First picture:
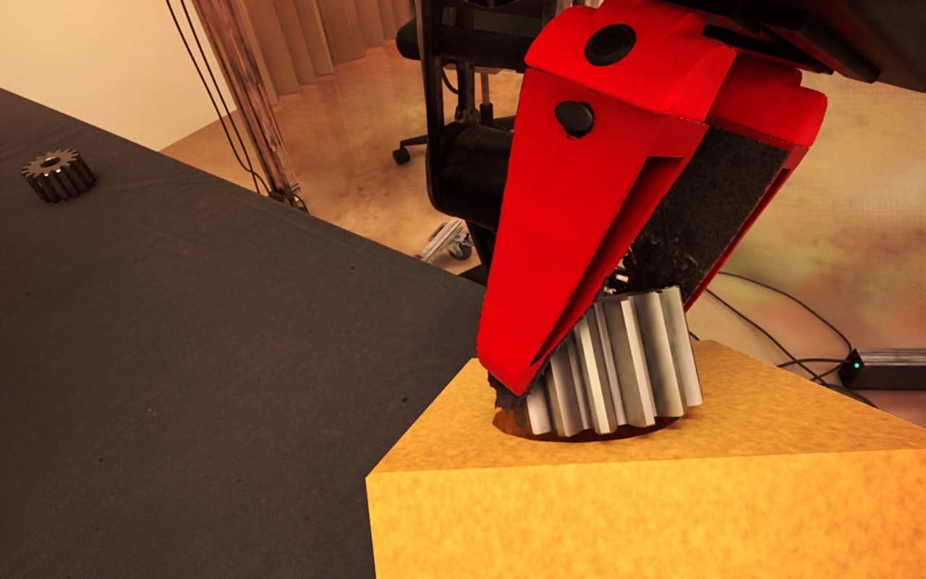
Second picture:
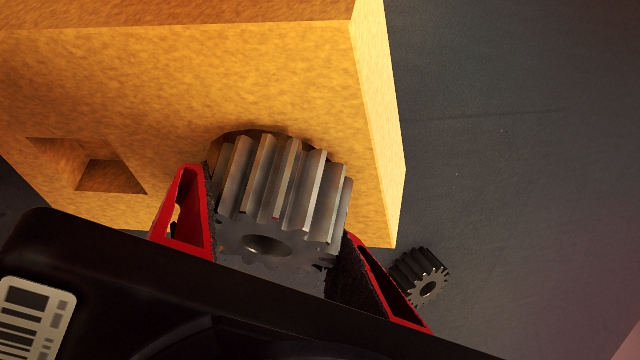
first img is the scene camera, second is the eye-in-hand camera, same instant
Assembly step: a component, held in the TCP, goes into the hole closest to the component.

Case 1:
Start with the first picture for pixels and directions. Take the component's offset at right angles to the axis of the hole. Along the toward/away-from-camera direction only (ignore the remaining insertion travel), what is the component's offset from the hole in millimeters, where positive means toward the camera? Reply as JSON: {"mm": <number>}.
{"mm": 6}
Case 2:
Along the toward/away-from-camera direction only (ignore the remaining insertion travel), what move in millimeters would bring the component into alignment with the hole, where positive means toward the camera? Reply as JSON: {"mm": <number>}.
{"mm": -6}
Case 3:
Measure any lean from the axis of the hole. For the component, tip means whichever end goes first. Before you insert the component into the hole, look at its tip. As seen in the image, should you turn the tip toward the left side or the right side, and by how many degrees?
The left side, 6 degrees
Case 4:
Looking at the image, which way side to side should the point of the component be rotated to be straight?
Left
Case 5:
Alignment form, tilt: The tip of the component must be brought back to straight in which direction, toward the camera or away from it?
The tip must be brought back 2° away from the camera.
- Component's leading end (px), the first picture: (606, 408)
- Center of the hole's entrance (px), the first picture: (582, 413)
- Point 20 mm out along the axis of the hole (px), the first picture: (574, 332)
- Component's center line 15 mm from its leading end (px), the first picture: (593, 345)
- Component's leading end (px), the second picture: (285, 171)
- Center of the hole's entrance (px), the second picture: (272, 174)
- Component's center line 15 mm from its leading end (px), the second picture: (274, 214)
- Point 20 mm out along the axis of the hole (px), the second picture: (257, 227)
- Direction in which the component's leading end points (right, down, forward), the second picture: [0.20, -0.86, 0.46]
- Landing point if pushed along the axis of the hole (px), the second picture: (287, 165)
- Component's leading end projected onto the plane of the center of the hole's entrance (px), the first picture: (607, 418)
